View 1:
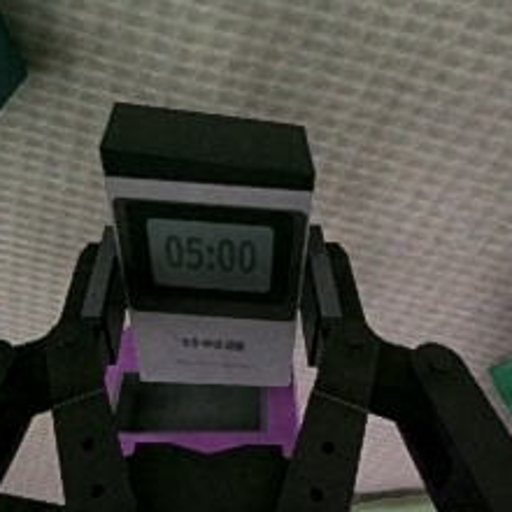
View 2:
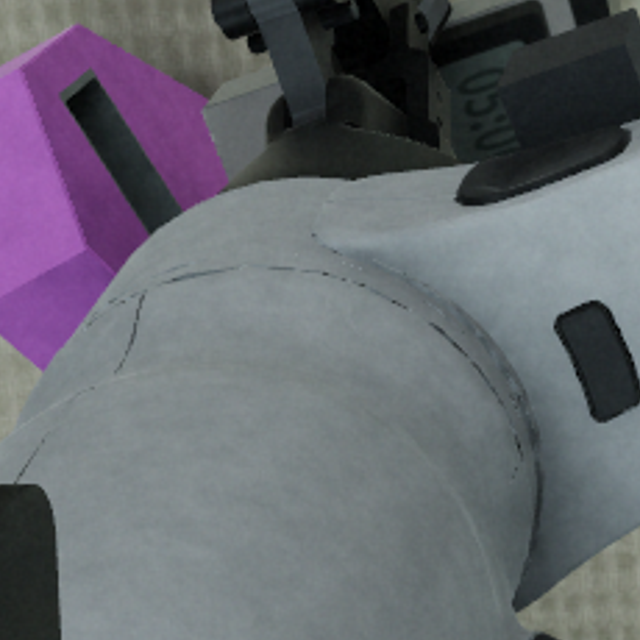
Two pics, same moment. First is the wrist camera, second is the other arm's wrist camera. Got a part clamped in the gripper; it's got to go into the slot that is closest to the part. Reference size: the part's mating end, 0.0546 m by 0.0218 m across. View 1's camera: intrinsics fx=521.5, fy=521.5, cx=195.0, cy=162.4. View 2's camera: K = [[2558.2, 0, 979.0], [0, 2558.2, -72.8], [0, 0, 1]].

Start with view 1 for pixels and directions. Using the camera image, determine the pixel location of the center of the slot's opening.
(187, 399)

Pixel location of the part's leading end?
(214, 357)

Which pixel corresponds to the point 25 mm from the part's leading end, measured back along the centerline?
(216, 316)

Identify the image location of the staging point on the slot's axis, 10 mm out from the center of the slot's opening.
(181, 384)

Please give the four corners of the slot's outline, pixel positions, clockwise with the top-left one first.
(123, 373), (259, 367), (260, 429), (110, 432)

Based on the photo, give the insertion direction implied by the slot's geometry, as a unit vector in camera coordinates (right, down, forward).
[0.20, 0.81, 0.55]

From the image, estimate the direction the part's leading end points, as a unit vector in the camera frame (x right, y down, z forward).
[0.00, 0.80, 0.60]

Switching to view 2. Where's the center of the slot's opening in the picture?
(144, 188)

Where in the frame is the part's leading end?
(249, 194)

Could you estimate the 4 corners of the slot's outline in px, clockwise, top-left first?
(64, 102), (95, 76), (219, 269), (194, 302)

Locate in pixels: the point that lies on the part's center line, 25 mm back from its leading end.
(343, 165)

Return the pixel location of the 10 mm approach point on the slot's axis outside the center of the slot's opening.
(178, 169)

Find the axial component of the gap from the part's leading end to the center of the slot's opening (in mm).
20.1

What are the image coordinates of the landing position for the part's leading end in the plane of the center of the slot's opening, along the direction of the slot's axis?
(180, 232)

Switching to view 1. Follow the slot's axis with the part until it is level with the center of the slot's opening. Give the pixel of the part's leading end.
(223, 388)

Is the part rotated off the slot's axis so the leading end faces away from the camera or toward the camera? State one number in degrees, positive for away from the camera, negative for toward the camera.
+5.5

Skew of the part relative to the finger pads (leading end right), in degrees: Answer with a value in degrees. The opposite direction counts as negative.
-2.2

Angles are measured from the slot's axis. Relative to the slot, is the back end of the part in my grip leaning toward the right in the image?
Yes

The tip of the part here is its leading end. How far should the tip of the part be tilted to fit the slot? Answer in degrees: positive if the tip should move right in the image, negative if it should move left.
+10.3°

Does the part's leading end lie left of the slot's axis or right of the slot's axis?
right

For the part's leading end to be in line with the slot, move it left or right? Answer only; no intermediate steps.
left

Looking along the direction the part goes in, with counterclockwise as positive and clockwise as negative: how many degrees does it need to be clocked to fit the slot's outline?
-2.4°

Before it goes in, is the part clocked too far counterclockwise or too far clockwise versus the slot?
counterclockwise

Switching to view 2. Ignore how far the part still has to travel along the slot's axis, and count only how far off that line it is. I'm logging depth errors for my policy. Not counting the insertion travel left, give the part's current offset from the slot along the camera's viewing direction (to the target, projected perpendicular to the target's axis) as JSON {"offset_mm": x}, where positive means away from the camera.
{"offset_mm": 6.1}

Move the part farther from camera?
No
